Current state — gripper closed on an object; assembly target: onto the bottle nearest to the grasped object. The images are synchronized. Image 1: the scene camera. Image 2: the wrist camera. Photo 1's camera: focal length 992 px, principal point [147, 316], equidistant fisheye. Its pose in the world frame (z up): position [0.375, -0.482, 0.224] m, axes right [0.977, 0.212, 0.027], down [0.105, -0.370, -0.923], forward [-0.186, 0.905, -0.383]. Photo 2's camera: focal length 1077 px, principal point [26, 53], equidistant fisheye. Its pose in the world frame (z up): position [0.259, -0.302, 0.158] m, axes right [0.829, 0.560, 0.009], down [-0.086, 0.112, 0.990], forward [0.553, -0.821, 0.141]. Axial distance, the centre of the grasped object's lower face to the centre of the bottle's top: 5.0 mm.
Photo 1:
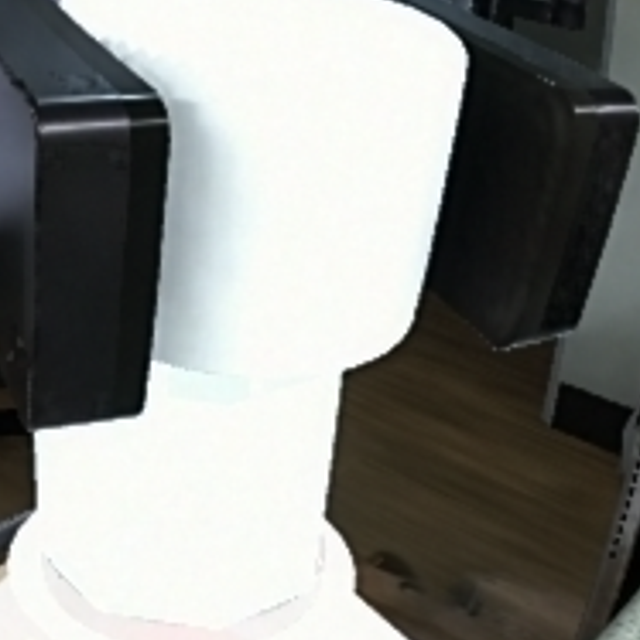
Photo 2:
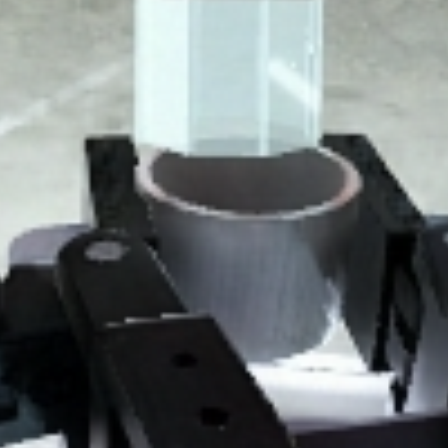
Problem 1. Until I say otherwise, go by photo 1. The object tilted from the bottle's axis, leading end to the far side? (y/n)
yes
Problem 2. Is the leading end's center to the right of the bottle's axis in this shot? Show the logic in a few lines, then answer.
Leading end at [225, 277], bottle at [194, 341]
Gap along the axis ≈ 5.0 mm
Pushed straight on, it lands at [222, 332]
Its miss has a component of 27.5 px right
Scale that way ≈ 11.74 px/mm
Offset = 27.5 / 11.74 = 2.3 mm
Answer: yes
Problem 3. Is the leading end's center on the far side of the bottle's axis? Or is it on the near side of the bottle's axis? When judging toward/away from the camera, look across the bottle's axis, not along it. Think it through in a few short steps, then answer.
Photo 1: leading end at [225, 277], bottle at [194, 341]
Photo 2: leading end at [249, 171], bottle at [226, 134]
Let g be the gap along the axis, d the offset away from photo 1's camera, and s the offset to the right in photo 1
s ≈ 2.3 mm
In photo 1 it looks 5.5 mm out along the axis: 0.91 g + 0.41 d - 0.01 s = 5.5
In photo 2 it looks 3.3 mm across the axis (right is positive): 0.6 d + 0.8 s = 3.3
Solving: g = 5.0 mm, d = 2.4 mm
Answer: far side
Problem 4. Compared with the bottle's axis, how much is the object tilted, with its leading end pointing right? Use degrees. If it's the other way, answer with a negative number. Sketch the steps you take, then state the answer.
Leading end at [225, 277]
20 mm back along its center line: [255, 49]
If it were straight, that would be at [238, 41]
The difference has a component of 16.6 px right
At about 12.92 px/mm, that's 16.6 / 12.92 = 1.3 mm
Its tail end leans asin(1.3 / 20) = 4° that way, so its leading end points left
Answer: -4
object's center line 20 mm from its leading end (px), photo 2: [238, 295]
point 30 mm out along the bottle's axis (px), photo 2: [219, 333]
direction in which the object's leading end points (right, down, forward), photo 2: [-0.01, -0.96, -0.29]
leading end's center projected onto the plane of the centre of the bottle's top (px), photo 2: [250, 136]
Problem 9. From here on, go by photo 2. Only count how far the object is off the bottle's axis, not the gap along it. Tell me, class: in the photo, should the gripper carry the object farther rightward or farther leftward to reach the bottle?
It should carry it farther leftward.
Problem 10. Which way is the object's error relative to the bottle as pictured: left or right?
Right
